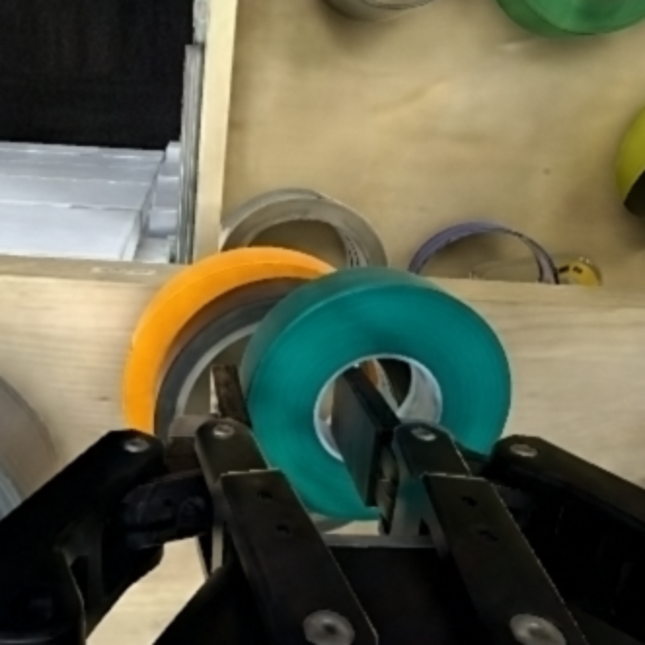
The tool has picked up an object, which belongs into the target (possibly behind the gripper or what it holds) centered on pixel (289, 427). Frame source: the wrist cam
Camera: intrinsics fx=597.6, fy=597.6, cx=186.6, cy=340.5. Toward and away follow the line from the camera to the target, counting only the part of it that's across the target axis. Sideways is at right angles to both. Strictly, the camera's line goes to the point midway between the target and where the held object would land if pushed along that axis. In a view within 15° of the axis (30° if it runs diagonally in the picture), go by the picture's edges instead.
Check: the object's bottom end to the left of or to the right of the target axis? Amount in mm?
25.8 mm right
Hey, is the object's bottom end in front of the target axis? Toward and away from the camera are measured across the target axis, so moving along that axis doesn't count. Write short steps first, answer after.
Leading end at [357, 382], target at [289, 427]
Gap along the axis ≈ 15.9 mm
Pushed straight in, it lands at [344, 361]
Its miss has a component of 39.0 px toward the viewer
Scale that way ≈ 2.63 px/mm
Offset = 39.0 / 2.63 = 14.8 mm
Answer: Yes
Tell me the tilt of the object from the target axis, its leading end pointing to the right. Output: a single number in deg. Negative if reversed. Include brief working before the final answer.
Leading end at [357, 382]
10 mm back along its center line: [367, 396]
If it were straight, that would be at [367, 397]
The difference has a component of 0.4 px to the right
At about 3.55 px/mm, that's 0.4 / 3.55 = 0.1 mm
Its tail end leans asin(0.1 / 10) = 1° that way, so its leading end points to the left
Answer: -1
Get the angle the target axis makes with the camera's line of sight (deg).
31
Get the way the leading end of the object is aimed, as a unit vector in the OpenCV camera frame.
[-0.01, -0.36, 0.93]
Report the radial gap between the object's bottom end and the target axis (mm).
29.7
